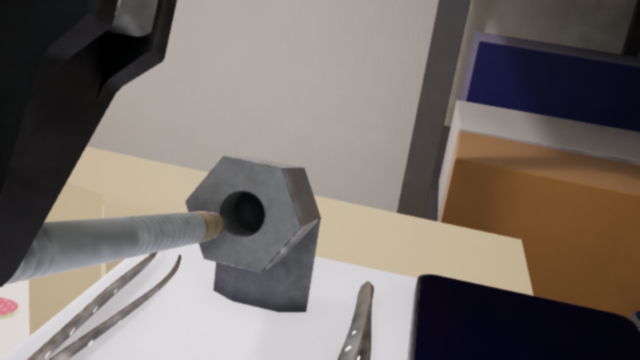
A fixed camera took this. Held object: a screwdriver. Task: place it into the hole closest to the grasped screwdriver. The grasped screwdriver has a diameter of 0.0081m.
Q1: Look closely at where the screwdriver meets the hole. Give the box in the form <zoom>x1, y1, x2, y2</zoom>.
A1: <zoom>120, 150, 290, 320</zoom>
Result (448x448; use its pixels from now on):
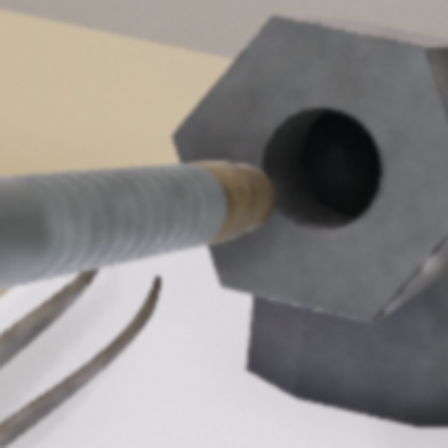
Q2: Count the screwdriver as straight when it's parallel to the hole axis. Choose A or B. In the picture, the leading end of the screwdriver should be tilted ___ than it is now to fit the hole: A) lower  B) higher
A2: B
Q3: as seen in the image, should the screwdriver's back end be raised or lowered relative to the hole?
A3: it should be lowered.
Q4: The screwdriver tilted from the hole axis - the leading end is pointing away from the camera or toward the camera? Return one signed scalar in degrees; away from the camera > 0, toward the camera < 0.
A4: 1
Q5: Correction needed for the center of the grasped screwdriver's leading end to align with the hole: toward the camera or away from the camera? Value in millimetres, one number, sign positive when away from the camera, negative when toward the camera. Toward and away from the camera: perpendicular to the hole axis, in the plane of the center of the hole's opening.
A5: -7
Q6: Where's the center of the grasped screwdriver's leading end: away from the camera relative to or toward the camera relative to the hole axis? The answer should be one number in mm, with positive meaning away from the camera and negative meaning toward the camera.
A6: 7
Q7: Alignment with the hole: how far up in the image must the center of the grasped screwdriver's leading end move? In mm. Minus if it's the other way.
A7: 1
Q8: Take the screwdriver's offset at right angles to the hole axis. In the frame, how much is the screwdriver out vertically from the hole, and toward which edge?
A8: 1 mm, toward the bottom edge
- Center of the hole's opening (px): [321, 169]
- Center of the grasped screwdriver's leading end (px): [246, 197]
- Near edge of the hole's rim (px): [379, 153]
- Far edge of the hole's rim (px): [264, 185]
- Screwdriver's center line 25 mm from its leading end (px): [158, 210]
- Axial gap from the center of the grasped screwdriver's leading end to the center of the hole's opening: 5 mm
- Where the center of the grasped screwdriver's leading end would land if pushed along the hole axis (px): [260, 193]
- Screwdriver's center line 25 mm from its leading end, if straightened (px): [157, 222]
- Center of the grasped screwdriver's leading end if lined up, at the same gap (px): [308, 172]
